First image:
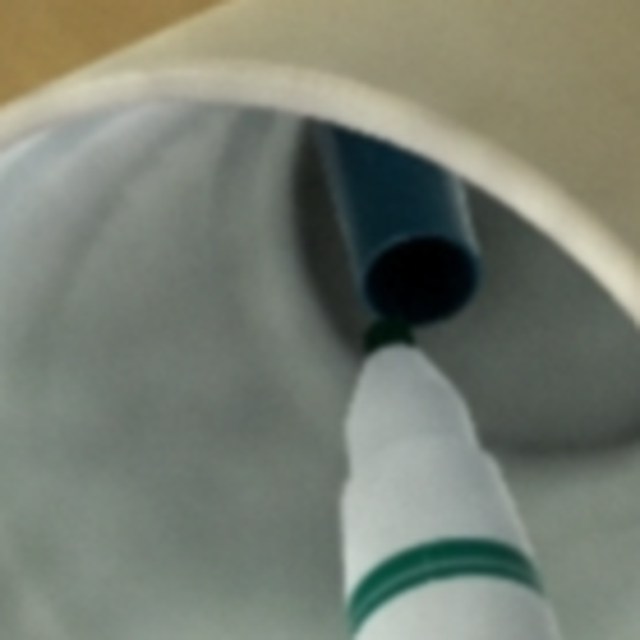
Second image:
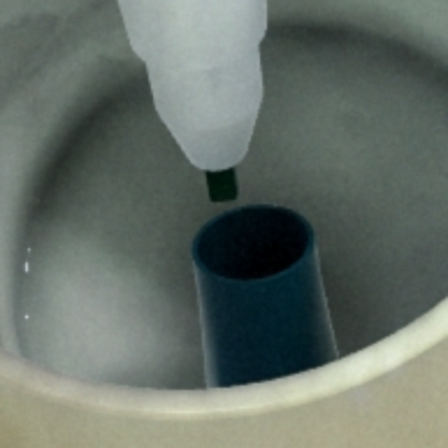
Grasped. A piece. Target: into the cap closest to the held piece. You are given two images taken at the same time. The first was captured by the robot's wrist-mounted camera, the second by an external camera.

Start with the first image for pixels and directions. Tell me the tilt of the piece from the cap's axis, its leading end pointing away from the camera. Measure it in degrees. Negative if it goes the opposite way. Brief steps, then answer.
Leading end at (391, 322)
30 mm back along its center line: (439, 538)
If it were straight, that would be at (438, 537)
The difference has a component of 1.0 px further from the camera
At about 6.98 px/mm, that's 1.0 / 6.98 = 0.1 mm
Its back end leans asin(0.1 / 30) = 0° that way
Answer: 0
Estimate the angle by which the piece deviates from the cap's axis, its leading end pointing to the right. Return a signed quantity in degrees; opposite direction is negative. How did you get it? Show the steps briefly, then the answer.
Leading end at (391, 322)
30 mm back along its center line: (439, 538)
If it were straight, that would be at (438, 537)
The difference has a component of 1.1 px to the right
At about 10.88 px/mm, that's 1.1 / 10.88 = 0.1 mm
Its back end leans asin(0.1 / 30) = 0° that way
Answer: 0
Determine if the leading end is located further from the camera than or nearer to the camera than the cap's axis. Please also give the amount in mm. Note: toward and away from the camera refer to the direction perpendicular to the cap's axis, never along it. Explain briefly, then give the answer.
The first image: leading end at (391, 322), cap at (420, 280)
The second image: leading end at (226, 200), cap at (253, 243)
Let g be the gap along the axis, d the offset away from the first image's camera, and s the offset to the right in the first image
s ≈ -4.1 mm
In the first image it looks 3.5 mm out along the axis: 0.65 g + 0.76 d + 0.01 s = 3.5
In the second image it looks -2.3 mm across the axis (right is positive): 0.8 d - 0.6 s = -2.3
Solving: g = 12.4 mm, d = -5.9 mm
Answer: 5.9 mm nearer
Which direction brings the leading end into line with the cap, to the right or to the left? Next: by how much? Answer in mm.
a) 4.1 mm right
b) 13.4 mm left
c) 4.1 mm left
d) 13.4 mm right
a
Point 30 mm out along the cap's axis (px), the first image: (467, 471)
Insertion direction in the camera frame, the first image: [-0.14, -0.72, 0.68]
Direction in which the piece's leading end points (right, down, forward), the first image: [-0.14, -0.73, 0.67]
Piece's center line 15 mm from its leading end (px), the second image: (209, 95)
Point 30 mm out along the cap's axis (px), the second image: (220, 37)
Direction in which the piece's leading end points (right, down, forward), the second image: [0.07, 0.78, 0.62]
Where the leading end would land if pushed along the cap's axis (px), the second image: (239, 283)
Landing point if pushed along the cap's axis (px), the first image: (375, 250)
